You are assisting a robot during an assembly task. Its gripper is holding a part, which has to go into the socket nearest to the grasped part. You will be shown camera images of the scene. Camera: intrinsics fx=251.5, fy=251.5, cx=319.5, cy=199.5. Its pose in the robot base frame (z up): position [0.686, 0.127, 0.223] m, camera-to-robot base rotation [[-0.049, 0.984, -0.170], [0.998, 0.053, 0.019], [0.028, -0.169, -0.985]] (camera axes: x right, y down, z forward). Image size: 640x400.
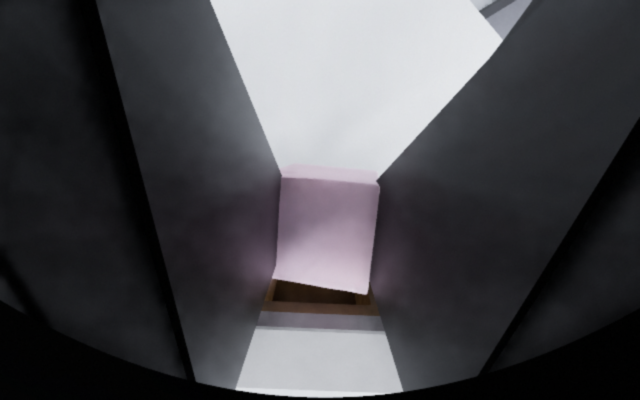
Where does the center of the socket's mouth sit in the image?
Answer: (316, 268)
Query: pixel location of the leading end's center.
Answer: (321, 261)
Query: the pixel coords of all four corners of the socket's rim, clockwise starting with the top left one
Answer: (277, 240), (357, 244), (372, 305), (259, 300)
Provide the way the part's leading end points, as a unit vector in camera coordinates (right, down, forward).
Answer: [-0.07, 0.96, 0.25]
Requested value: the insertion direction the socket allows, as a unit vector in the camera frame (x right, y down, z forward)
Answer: [-0.06, 0.92, 0.39]
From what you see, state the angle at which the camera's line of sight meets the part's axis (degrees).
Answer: 62
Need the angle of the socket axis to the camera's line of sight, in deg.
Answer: 52
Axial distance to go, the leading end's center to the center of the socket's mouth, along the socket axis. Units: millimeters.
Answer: 3.5 mm
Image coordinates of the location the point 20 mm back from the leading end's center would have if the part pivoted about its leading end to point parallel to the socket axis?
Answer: (324, 214)
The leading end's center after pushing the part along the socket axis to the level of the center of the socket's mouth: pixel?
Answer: (320, 269)
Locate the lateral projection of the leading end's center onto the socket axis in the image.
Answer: (317, 260)
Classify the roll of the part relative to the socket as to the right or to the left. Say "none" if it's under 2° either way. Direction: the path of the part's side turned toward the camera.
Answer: Left
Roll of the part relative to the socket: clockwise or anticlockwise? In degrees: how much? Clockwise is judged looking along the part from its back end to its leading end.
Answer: 11° clockwise
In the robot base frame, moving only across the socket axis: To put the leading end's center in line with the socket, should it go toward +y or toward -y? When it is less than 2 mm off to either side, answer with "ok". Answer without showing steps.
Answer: ok
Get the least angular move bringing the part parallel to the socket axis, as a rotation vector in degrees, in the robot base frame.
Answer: [0, 9, 1]
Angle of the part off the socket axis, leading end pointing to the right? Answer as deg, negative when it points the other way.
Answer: -1
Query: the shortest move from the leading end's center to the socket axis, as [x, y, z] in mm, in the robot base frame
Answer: [-0.3, -1.5, -0.4]
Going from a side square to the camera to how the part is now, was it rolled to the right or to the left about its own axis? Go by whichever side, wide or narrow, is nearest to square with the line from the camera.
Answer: Left
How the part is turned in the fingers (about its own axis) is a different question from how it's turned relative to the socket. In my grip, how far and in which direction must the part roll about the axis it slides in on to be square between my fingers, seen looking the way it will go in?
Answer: 11° counterclockwise
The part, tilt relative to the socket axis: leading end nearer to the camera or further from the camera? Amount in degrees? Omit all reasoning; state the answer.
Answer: 9° nearer
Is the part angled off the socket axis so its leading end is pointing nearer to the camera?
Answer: Yes
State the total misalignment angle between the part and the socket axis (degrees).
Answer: 9
